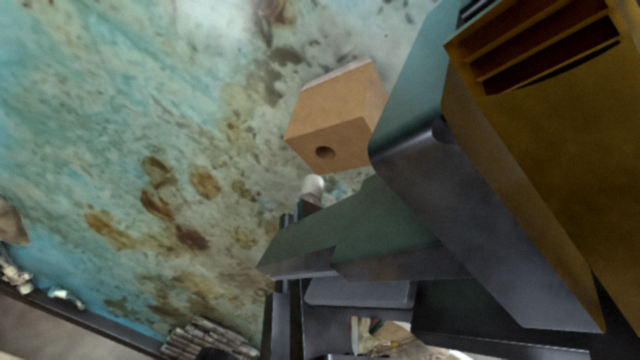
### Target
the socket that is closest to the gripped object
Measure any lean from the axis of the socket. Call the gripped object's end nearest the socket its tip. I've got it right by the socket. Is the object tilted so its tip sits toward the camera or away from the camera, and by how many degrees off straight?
Tip away from the camera, 18°

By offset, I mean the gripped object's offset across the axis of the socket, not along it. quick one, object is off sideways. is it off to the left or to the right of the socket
to the left

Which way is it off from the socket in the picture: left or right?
Left

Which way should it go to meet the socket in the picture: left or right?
Right
